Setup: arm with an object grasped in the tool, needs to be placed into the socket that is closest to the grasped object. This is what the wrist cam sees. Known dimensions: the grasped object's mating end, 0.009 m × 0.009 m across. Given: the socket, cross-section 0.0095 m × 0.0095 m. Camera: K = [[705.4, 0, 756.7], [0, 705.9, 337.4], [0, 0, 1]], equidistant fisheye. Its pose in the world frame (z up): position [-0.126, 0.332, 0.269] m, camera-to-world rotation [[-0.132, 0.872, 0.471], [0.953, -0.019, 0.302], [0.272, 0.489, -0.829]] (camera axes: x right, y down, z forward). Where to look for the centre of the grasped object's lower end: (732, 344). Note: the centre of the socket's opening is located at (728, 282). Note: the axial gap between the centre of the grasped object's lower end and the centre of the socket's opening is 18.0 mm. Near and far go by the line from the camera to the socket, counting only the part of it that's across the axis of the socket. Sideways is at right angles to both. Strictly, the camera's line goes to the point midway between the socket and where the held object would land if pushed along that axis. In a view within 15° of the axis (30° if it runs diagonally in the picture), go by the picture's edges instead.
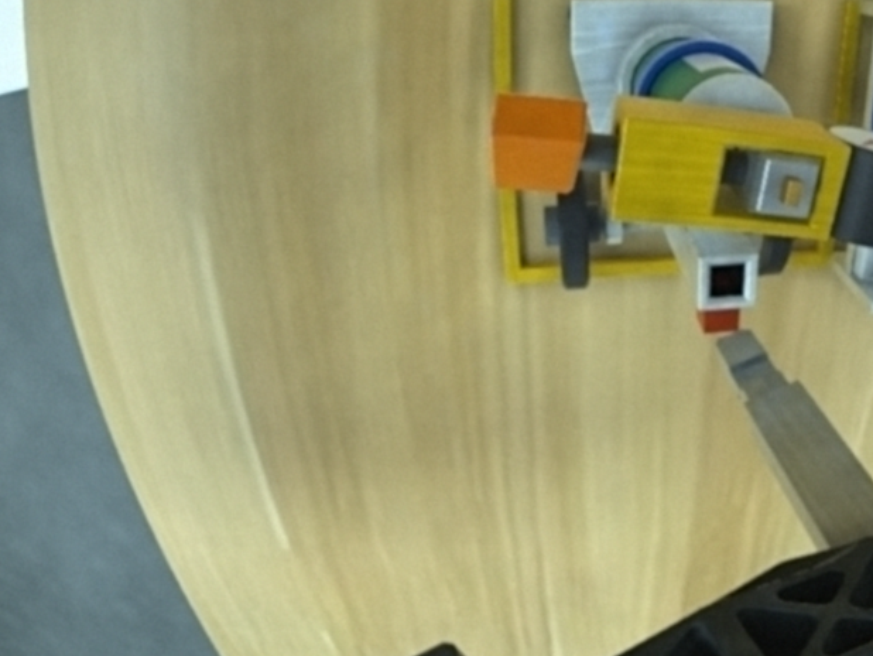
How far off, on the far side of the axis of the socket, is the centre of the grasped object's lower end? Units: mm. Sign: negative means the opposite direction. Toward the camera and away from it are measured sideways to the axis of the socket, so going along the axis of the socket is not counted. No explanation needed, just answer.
5.2
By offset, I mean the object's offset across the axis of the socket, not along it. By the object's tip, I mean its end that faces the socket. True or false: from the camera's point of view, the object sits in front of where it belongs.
False
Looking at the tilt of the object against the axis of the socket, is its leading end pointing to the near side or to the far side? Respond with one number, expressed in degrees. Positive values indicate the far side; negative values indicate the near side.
0.7
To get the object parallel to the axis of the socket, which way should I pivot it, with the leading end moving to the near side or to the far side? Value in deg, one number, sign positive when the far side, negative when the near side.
-0.7
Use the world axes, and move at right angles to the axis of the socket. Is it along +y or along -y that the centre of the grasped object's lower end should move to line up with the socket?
+y
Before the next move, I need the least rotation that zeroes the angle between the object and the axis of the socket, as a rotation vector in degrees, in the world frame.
[3, 3, 0]
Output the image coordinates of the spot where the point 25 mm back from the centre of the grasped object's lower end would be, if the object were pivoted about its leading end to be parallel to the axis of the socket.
(761, 404)
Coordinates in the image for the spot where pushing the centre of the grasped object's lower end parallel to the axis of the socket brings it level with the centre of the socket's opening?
(715, 309)
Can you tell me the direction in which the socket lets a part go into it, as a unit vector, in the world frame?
[0.00, 0.00, -1.00]
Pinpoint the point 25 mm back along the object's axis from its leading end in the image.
(768, 399)
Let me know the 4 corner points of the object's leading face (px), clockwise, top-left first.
(714, 337), (742, 325), (750, 350), (722, 362)
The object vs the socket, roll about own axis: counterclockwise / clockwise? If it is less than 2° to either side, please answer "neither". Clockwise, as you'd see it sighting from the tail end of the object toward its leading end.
counterclockwise
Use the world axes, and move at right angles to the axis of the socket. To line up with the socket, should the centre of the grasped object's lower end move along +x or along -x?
-x
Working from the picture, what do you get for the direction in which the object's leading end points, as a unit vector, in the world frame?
[0.04, -0.05, -1.00]
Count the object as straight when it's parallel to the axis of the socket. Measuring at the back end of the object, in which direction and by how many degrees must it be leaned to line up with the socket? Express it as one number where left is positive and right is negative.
+3.8°
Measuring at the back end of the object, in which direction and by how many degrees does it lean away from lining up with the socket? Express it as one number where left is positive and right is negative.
-3.8°
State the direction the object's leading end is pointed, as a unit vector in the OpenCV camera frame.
[-0.32, -0.45, 0.83]
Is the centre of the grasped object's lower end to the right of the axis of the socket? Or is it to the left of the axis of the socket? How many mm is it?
left, 6.1 mm
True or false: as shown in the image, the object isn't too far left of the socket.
False
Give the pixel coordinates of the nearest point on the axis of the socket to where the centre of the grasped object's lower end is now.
(746, 315)
